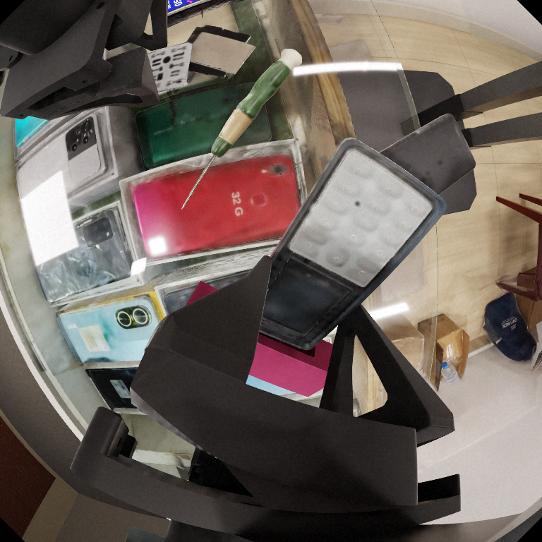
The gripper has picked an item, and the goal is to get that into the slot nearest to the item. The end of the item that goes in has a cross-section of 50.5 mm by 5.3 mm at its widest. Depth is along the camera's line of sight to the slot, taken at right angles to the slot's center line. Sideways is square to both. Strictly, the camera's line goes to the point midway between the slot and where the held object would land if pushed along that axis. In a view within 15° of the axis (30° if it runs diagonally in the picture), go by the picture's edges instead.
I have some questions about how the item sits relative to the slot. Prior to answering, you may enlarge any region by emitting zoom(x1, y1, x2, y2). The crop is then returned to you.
zoom(160, 110, 440, 390)
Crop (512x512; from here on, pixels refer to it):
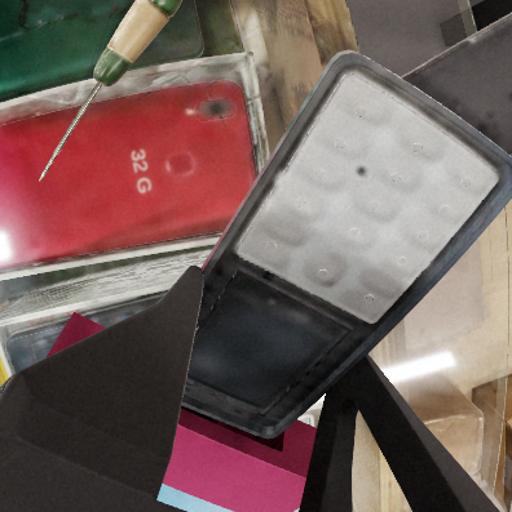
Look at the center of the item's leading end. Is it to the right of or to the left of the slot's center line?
Left
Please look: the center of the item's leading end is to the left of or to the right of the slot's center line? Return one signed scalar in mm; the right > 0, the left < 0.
-2.0
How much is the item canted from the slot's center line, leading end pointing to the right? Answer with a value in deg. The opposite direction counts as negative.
1
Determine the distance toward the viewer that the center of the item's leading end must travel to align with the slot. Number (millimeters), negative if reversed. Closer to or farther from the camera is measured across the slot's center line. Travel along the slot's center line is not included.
-3.0
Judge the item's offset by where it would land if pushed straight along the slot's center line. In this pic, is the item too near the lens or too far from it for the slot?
Too near
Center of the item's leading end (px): (205, 409)
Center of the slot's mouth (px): (213, 409)
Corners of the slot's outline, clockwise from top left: (142, 362), (284, 428), (282, 452), (132, 385)
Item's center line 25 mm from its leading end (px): (242, 366)
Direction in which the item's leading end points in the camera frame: [-0.42, 0.67, 0.61]
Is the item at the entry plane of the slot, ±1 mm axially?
Yes
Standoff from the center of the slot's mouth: 0.6 mm
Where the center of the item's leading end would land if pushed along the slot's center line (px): (204, 410)
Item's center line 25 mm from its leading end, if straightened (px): (243, 366)
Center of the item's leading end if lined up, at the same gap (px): (214, 408)
